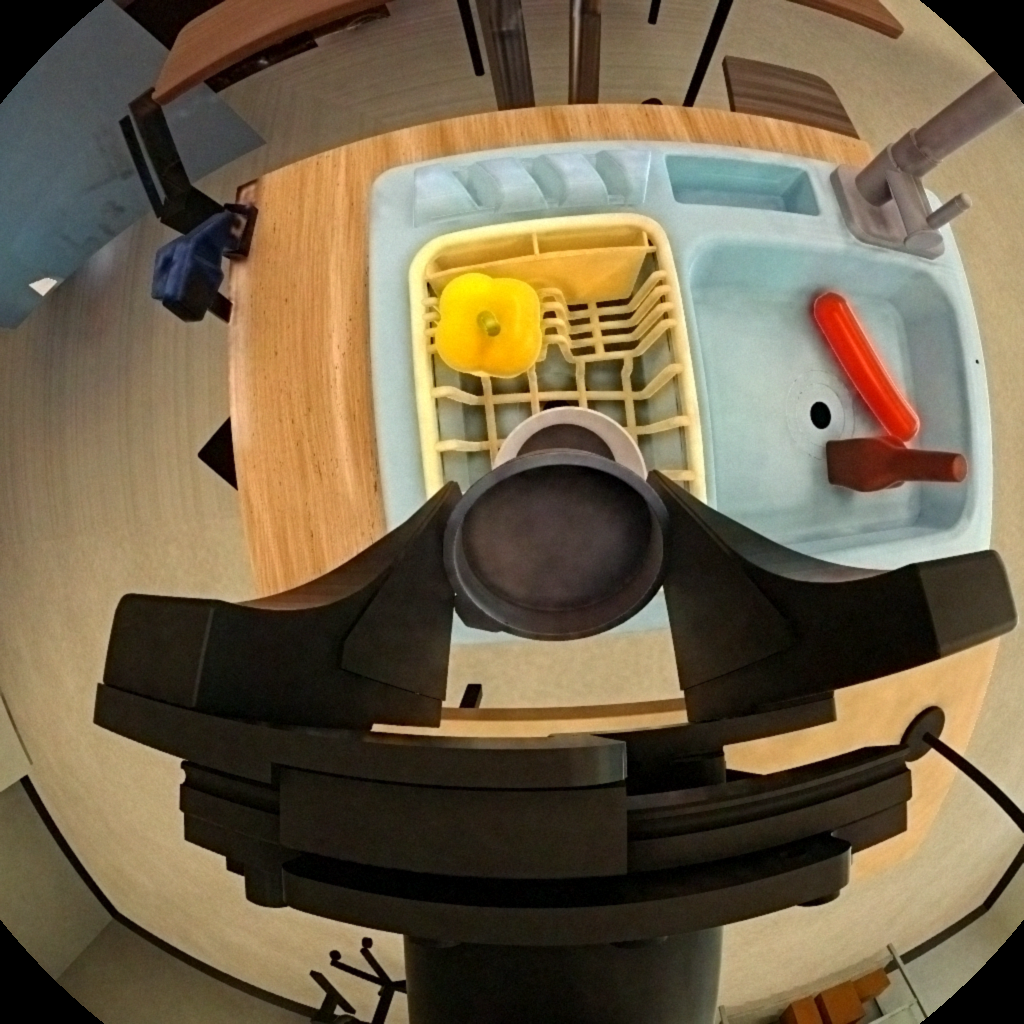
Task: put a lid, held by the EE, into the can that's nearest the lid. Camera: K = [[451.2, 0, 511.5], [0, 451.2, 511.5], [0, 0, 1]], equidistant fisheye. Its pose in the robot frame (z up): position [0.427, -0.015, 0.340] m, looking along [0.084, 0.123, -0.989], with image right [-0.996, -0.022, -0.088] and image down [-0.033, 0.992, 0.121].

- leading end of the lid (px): [557, 538]
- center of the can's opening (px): [570, 485]
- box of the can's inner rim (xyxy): [494, 409, 644, 559]
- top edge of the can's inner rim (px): [570, 408]
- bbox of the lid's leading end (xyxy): [460, 447, 652, 609]
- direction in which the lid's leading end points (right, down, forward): [0.04, -0.51, 0.86]
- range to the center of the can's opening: 17.7 cm
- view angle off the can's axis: 4 degrees

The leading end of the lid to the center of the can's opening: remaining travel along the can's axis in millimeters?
Can't tell exactly when looking along the axis: about 25 to 44 mm. A side view would settle it.
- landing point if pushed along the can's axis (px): [556, 519]
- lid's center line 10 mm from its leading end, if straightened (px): [558, 544]
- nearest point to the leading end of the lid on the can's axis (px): [575, 494]

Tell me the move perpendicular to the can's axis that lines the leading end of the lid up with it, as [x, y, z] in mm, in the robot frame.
[-5.0, -13.5, 0.0]

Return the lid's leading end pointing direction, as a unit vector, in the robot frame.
[0.05, -0.41, -0.91]

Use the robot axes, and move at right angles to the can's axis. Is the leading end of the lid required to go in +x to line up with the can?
no

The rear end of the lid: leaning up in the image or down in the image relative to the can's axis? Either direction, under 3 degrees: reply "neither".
down

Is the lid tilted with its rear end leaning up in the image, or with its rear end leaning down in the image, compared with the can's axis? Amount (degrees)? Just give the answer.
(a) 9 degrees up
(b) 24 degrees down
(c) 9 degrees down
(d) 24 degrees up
b

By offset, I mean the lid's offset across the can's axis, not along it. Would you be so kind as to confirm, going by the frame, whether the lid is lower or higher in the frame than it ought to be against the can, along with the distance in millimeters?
Lower, 13.4 mm

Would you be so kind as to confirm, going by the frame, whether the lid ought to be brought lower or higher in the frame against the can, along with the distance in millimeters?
Higher, 13.4 mm
